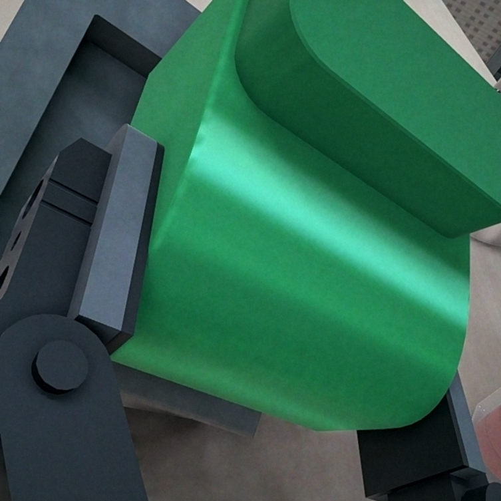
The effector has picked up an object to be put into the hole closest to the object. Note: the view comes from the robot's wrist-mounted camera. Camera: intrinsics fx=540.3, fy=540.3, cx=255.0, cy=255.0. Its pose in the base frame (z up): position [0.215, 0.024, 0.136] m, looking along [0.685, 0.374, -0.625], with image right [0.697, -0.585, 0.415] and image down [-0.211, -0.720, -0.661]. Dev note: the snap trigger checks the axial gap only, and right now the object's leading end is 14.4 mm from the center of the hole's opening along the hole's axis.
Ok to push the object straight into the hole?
No. Tilt the object's rear end 10° down in the image and 9° towards the camera, pivoting on its leading end. Shift the object 14.6 mm up in the image and 7.1 mm towards the camera. Then guide it straight in.
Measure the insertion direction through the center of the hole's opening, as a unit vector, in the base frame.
[0.20, 0.58, -0.79]
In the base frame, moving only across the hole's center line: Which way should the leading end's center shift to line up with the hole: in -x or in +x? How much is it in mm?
-x, 7.0 mm
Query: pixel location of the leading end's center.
(234, 253)
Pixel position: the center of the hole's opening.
(164, 203)
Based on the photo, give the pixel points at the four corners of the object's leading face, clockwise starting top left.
(149, 72), (346, 200), (318, 432), (49, 339)
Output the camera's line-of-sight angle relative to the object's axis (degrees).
39°
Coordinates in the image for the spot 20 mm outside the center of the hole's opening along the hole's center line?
(202, 190)
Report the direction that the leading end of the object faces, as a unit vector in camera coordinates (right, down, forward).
[-0.60, 0.27, 0.75]
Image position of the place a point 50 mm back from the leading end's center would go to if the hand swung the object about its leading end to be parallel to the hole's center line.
(407, 230)
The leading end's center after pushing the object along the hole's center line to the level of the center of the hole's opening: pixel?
(204, 257)
